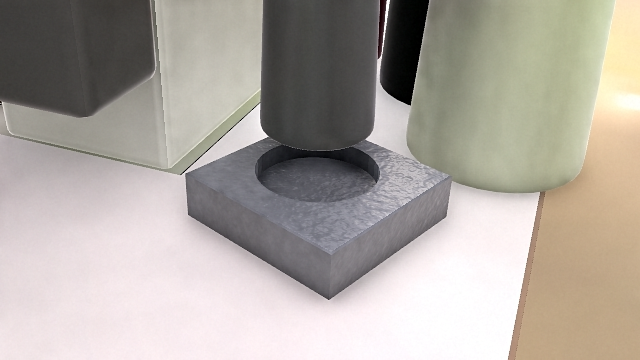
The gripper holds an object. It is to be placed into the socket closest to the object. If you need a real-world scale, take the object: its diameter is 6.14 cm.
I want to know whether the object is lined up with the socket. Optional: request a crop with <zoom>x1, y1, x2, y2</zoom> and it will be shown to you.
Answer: <zoom>180, 0, 540, 360</zoom>
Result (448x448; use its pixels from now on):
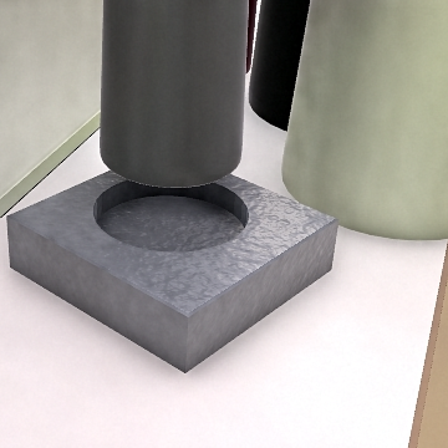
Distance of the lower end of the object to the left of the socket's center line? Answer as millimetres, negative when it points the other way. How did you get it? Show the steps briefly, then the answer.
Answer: Bottom at [170, 155], socket at [171, 210]
Gap along the axis ≈ 17.0 mm
Pushed straight in, it lands at [169, 190]
Its miss has a component of 2.5 px to the left
Scale that way ≈ 2.29 px/mm
Offset = 2.5 / 2.29 = 1.1 mm
=> 1.1
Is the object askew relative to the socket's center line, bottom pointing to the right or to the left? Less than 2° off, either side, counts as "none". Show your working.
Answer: Bottom at [170, 155]
50 mm back along its center line: [174, 45]
If it were straight, that would be at [174, 45]
The difference has a component of 0.1 px to the left
At about 2.46 px/mm, that's 0.1 / 2.46 = 0.0 mm
Its top leans asin(0.0 / 50) = 0° that way
=> none
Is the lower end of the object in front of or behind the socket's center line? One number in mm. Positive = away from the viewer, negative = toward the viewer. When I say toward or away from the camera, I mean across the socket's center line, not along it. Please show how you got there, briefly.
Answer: Bottom at [170, 155], socket at [171, 210]
Gap along the axis ≈ 17.0 mm
Pushed straight in, it lands at [169, 190]
Its miss has a component of 20.2 px away from the viewer
Scale that way ≈ 1.11 px/mm
Offset = 20.2 / 1.11 = 18.2 mm
=> 18.2
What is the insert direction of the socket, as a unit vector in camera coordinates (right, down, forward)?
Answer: [-0.04, 0.86, 0.51]
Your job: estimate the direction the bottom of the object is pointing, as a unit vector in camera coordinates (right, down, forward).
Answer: [-0.03, 0.86, 0.51]
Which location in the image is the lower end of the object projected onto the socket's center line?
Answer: [172, 175]
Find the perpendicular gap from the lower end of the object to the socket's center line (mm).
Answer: 18.3 mm
